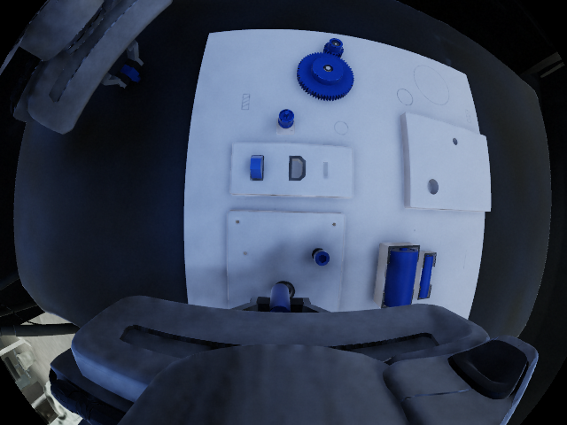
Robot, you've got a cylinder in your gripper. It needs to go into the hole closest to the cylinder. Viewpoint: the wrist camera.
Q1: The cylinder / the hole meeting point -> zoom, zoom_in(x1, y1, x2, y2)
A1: zoom_in(220, 240, 320, 340)
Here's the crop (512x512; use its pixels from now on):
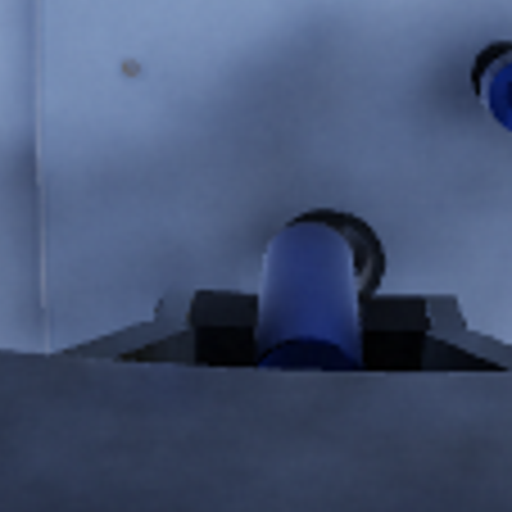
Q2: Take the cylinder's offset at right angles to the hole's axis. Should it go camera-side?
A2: No.
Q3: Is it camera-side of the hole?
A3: Yes.
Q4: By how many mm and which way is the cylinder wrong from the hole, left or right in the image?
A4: 3.6 mm left
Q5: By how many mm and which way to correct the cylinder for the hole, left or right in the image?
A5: 3.6 mm right
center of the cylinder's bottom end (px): (308, 262)
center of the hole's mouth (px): (327, 264)
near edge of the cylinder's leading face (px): (306, 220)
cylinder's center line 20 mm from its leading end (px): (308, 305)
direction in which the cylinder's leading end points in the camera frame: [-0.01, -0.01, 1.00]
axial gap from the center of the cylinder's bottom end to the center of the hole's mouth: 8.2 mm
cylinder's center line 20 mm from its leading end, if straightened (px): (309, 306)
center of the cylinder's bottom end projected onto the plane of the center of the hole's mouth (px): (308, 246)
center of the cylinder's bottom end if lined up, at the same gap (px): (328, 280)
